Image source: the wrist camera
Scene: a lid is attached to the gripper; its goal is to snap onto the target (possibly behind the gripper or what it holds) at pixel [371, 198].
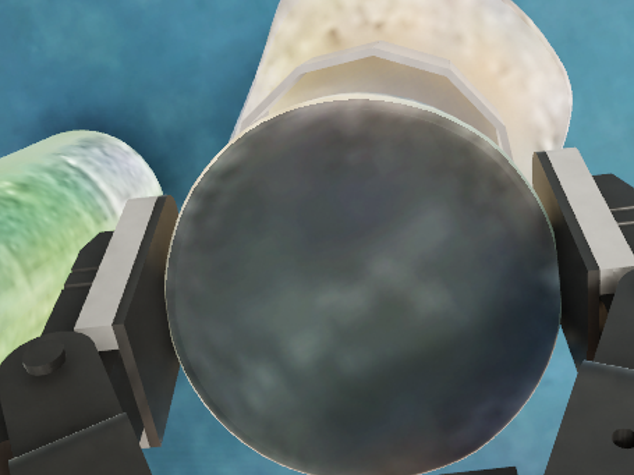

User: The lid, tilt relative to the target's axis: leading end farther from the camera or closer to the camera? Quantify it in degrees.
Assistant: 6.3° farther
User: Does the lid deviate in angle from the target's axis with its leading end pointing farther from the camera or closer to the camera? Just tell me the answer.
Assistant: Farther
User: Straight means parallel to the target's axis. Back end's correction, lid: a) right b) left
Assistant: b
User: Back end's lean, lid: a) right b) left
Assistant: a
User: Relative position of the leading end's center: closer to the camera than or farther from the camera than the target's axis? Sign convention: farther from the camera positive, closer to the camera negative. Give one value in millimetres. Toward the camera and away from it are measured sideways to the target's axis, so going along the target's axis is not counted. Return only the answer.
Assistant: 9.9
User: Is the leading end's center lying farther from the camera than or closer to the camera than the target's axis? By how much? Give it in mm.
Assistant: 9.9 mm farther
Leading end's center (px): (364, 261)
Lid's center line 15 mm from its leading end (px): (363, 280)
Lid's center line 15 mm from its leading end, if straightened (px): (356, 289)
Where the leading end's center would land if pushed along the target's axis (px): (367, 250)
